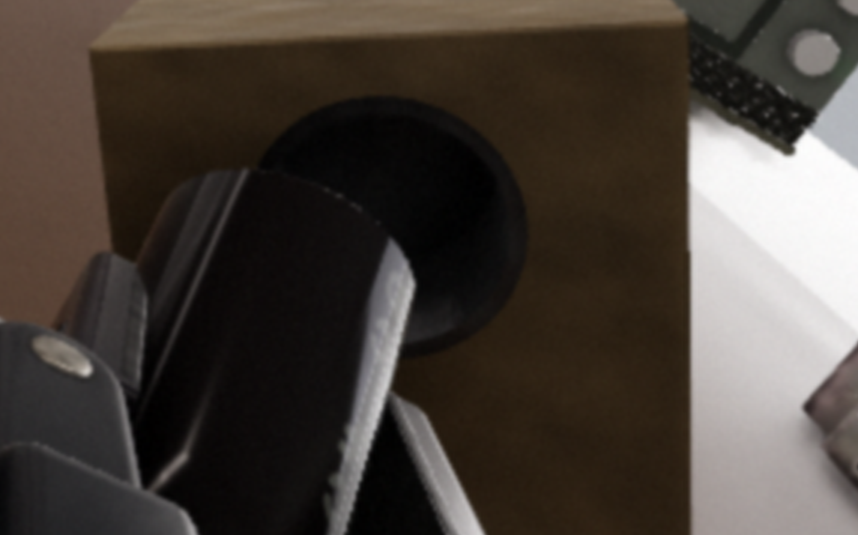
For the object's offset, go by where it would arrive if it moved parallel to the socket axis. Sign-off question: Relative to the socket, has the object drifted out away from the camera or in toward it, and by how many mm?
In toward the camera, 1 mm

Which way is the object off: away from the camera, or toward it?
toward

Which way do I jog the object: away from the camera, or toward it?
away

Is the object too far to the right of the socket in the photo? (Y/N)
N

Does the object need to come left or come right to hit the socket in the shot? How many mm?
Right, 11 mm

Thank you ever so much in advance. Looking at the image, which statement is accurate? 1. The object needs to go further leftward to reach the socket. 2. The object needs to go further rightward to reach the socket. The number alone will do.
2

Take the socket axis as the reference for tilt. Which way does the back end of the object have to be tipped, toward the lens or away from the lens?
Toward the lens

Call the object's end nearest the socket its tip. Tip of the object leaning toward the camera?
Yes

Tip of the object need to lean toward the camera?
No

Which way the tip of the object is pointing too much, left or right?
It points too much to the right.
